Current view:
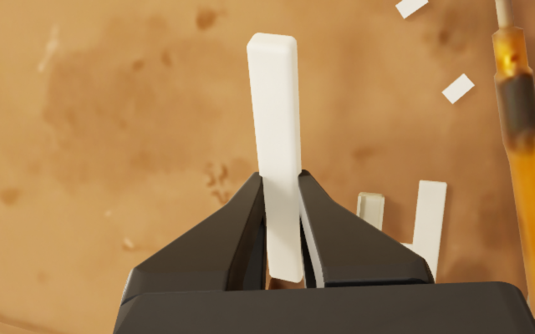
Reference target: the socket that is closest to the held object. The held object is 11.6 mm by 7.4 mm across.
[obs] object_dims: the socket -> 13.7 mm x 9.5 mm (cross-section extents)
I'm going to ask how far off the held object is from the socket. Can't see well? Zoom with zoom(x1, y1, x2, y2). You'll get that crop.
zoom(170, 134, 370, 334)
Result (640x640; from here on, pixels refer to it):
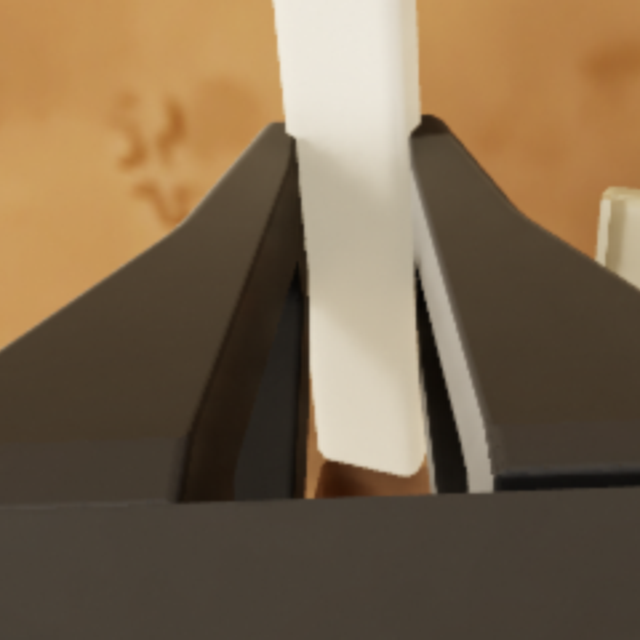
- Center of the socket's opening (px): (374, 494)
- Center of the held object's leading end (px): (375, 448)
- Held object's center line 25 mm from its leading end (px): (364, 292)
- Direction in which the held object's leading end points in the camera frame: [0.07, 0.75, 0.66]
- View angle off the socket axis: 36°
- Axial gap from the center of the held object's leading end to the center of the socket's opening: 13 mm
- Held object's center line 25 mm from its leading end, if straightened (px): (370, 294)
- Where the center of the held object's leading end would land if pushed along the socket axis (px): (377, 519)
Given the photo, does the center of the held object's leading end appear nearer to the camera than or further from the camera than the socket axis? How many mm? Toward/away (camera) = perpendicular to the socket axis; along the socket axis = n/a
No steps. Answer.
3 mm nearer
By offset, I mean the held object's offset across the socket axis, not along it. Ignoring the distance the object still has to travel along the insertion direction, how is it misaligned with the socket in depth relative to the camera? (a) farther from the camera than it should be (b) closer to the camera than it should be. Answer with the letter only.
b
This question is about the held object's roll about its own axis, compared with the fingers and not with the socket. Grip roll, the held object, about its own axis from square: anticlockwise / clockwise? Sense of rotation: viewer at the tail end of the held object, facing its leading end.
Clockwise
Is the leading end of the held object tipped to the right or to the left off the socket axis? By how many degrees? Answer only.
1° right
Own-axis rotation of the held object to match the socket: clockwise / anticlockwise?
Anticlockwise
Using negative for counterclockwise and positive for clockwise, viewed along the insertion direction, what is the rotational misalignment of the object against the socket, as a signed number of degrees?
+7°
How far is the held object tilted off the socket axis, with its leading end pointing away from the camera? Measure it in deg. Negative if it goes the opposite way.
-1
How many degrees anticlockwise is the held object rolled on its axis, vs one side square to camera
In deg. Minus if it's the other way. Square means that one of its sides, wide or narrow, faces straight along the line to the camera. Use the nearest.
-20
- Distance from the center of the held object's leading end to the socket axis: 3 mm
